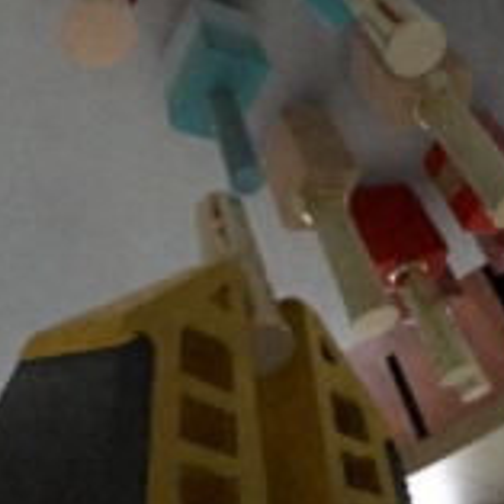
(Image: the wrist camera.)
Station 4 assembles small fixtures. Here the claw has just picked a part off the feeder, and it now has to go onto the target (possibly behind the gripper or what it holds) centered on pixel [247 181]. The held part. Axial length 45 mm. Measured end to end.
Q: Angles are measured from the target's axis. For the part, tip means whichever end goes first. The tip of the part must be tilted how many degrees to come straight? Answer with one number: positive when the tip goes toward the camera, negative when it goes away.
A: +8.3°
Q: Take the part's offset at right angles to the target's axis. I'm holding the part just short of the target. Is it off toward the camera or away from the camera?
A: It's off away from the camera.
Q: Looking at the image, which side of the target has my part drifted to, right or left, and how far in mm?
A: Left, 8.8 mm
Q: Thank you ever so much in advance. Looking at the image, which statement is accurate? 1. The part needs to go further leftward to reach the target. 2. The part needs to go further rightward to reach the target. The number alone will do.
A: 2
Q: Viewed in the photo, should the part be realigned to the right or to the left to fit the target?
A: Right
